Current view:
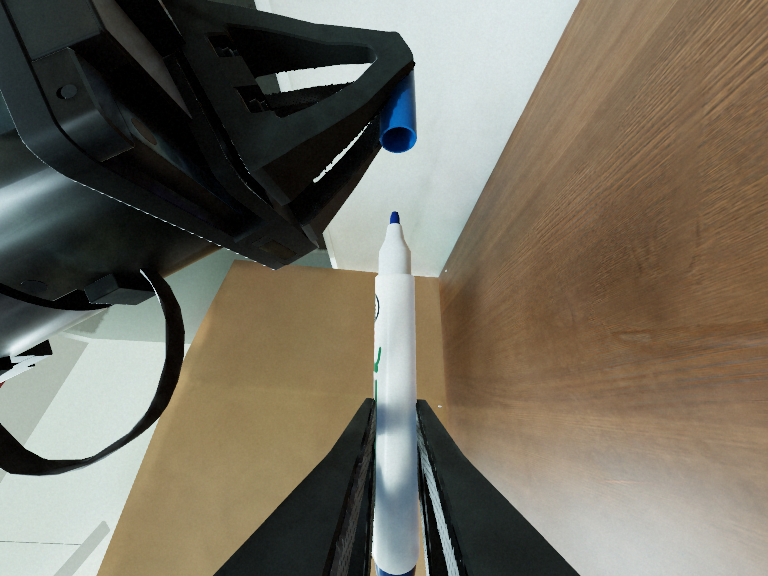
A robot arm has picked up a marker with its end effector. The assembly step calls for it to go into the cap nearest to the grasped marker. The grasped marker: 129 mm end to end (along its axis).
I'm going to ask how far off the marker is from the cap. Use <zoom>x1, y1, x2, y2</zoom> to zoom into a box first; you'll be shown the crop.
<zoom>270, 120, 460, 310</zoom>
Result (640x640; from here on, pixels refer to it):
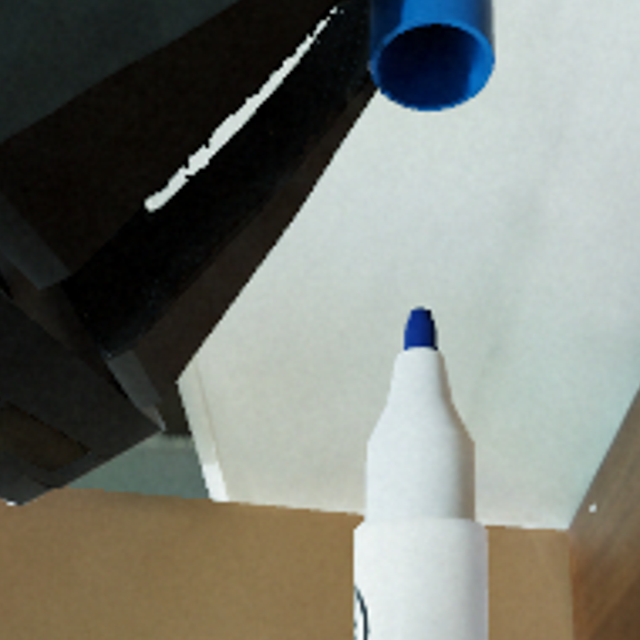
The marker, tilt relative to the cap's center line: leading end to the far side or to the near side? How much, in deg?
0 degrees
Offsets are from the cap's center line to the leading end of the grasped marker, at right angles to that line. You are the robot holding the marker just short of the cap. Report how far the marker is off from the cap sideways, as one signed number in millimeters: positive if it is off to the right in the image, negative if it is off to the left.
-1.9 mm
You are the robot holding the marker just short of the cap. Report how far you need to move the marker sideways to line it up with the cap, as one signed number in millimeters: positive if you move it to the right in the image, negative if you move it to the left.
+1.9 mm
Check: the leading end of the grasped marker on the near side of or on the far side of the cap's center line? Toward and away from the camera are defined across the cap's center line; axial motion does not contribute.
Far side
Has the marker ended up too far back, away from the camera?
Yes
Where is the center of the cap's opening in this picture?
(432, 68)
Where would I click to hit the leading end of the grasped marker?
(420, 307)
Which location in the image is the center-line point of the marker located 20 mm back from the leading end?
(420, 466)
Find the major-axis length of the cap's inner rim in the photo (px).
110
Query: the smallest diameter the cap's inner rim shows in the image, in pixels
82
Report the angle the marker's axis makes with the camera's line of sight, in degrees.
64
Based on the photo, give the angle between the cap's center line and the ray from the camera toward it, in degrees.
50
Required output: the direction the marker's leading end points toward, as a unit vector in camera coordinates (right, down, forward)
[0.01, -0.99, 0.14]
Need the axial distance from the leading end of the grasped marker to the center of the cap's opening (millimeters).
29.4
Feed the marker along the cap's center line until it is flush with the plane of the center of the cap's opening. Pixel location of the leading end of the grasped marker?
(417, 87)
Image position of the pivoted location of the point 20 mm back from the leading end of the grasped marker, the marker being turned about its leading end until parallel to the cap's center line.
(422, 466)
